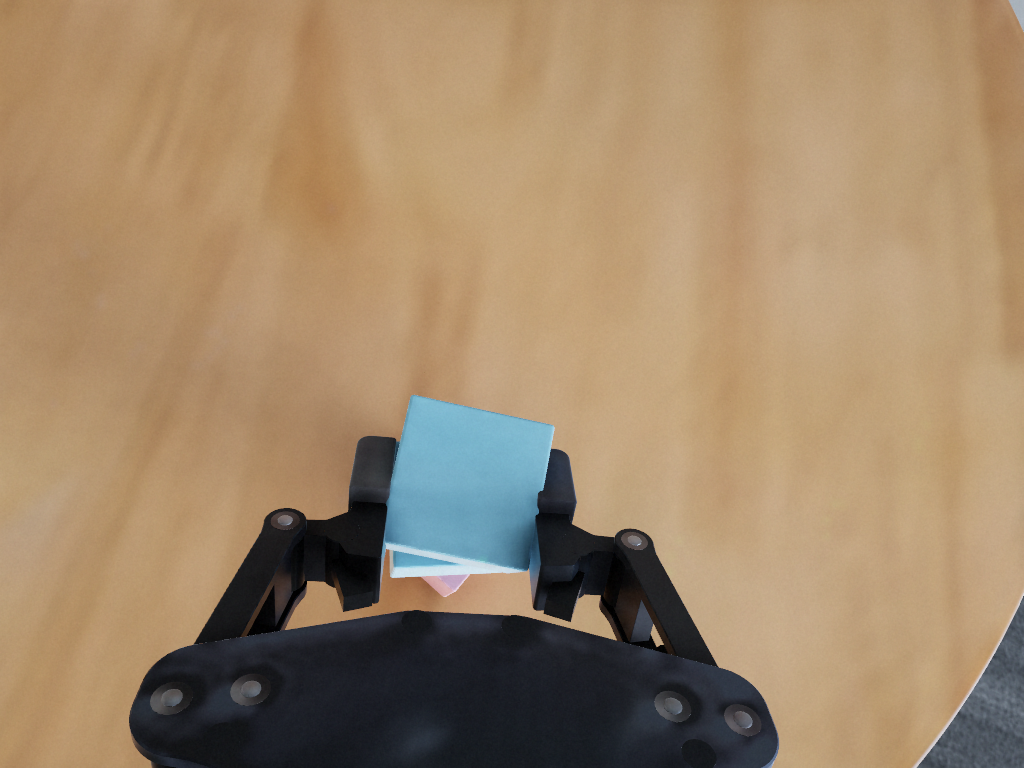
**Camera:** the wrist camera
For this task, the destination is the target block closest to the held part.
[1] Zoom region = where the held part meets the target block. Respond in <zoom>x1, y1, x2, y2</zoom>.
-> <zoom>350, 350, 600, 600</zoom>
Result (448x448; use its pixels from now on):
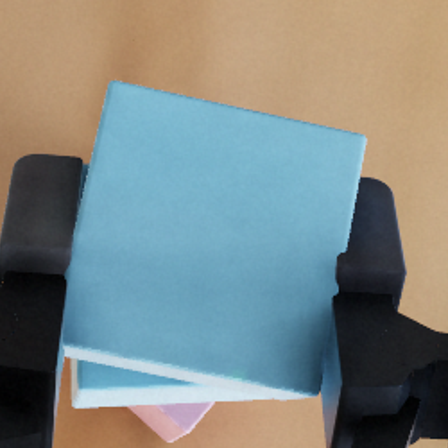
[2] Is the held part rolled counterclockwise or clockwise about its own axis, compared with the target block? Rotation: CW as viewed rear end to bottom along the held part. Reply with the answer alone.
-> Clockwise
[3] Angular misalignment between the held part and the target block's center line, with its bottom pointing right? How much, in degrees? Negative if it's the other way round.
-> 2
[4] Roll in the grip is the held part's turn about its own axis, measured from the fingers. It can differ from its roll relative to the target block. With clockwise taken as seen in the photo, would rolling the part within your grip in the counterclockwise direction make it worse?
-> No
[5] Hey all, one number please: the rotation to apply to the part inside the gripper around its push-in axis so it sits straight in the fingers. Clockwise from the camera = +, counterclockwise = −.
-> -8°
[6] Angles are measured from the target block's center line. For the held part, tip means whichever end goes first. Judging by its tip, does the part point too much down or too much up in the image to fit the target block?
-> up
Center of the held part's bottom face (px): [195, 262]
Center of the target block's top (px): [190, 270]
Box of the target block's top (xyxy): [73, 157, 309, 392]
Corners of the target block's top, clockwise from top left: [73, 162], [296, 157], [309, 381], [77, 392]
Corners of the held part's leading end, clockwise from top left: [107, 127], [328, 175], [286, 401], [55, 354]
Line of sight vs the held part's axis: 7 degrees
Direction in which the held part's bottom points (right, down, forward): [-0.13, 0.23, 0.96]
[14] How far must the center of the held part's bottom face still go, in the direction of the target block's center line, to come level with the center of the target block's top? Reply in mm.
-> Hard to tell from nearly end-on: about 0 to 19 mm. A look from the side would settle it.
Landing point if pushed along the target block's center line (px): [191, 268]
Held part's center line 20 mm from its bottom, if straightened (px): [213, 234]
